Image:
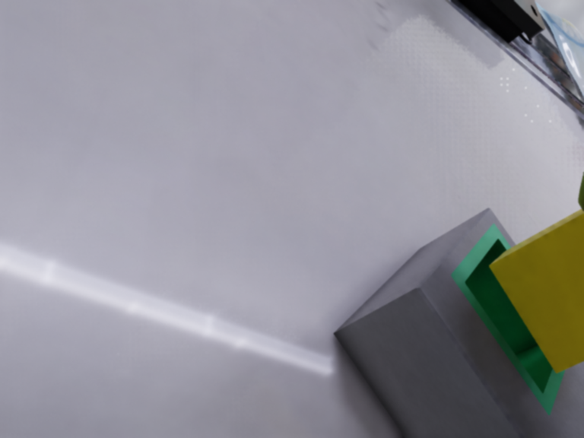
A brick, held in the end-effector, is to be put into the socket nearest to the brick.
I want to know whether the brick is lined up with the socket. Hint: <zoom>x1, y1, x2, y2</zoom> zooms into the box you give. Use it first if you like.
<zoom>324, 178, 584, 438</zoom>
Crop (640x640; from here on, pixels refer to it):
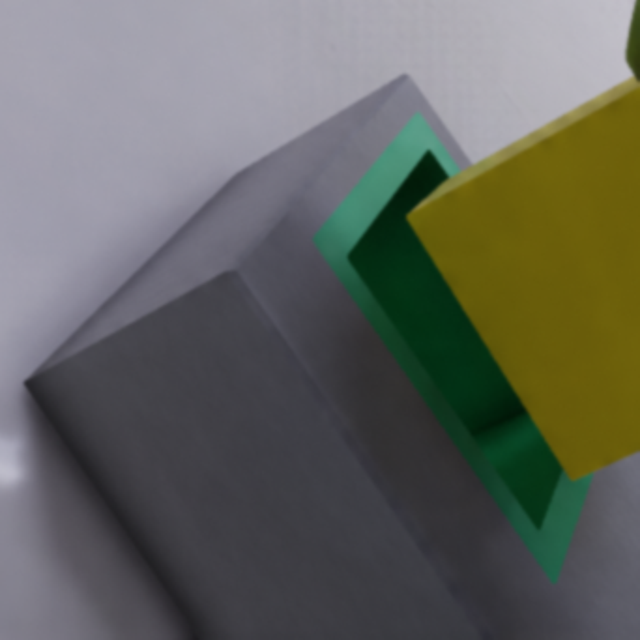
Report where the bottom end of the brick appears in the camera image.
(502, 317)
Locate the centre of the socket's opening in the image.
(479, 324)
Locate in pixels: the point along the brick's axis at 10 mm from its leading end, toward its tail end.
(583, 276)
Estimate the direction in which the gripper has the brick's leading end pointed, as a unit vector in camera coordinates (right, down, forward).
[-0.75, 0.51, 0.41]
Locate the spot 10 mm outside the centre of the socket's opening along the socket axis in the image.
(555, 289)
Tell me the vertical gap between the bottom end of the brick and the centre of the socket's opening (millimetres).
4
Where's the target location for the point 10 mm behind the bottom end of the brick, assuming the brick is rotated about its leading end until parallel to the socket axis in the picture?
(580, 281)
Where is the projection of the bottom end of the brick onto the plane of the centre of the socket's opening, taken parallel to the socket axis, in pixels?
(475, 330)
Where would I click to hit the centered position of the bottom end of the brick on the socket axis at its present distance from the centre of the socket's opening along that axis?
(507, 311)
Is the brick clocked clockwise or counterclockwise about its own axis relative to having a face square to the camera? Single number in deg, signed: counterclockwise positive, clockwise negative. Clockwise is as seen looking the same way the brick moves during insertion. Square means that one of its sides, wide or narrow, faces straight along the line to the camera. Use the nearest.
+7
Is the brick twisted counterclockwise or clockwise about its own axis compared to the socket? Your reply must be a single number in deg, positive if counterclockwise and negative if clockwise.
-8
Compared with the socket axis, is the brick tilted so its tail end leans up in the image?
yes
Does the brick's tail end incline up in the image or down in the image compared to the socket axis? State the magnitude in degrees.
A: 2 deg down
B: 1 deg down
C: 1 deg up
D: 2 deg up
D
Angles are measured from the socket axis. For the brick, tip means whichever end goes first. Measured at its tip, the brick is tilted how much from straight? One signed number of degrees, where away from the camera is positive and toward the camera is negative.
-12°
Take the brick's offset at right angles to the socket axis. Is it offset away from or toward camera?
Toward
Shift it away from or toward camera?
Away
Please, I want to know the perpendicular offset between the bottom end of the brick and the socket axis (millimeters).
2
